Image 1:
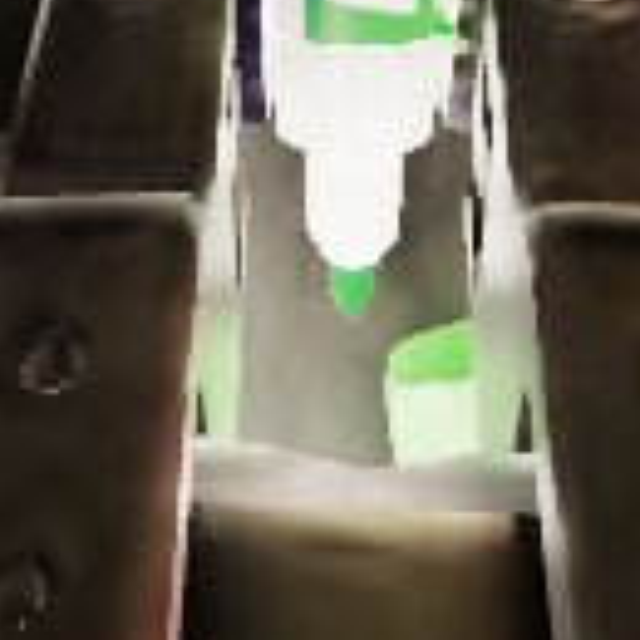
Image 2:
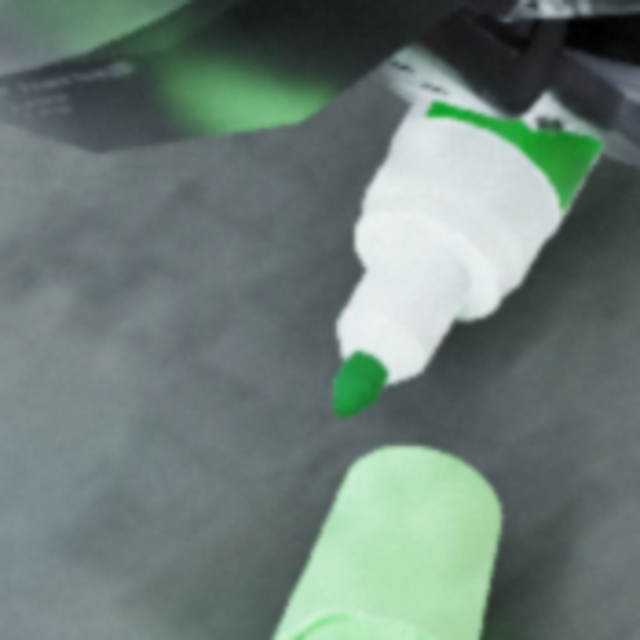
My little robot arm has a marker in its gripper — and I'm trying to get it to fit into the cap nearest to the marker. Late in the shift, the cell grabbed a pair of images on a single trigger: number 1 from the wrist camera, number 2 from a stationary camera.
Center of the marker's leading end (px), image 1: (352, 314)
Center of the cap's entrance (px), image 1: (453, 351)
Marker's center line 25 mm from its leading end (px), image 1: (354, 72)
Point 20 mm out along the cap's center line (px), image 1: (412, 159)
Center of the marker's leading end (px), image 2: (341, 413)
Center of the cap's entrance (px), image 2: (422, 503)
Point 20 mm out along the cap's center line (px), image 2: (468, 357)
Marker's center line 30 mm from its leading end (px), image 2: (474, 183)
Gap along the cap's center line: 6.9 mm
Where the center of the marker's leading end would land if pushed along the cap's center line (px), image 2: (324, 465)
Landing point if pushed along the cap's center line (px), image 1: (366, 383)
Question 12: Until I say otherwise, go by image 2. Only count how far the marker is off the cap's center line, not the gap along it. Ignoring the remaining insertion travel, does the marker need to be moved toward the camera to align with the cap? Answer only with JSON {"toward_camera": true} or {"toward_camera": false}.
{"toward_camera": false}
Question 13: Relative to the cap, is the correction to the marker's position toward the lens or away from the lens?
Away from the lens
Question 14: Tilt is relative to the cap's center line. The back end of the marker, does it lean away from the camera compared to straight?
No
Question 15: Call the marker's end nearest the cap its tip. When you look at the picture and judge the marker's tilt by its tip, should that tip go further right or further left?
The tip should go further right.
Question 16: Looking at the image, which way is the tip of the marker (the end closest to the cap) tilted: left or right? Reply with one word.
left
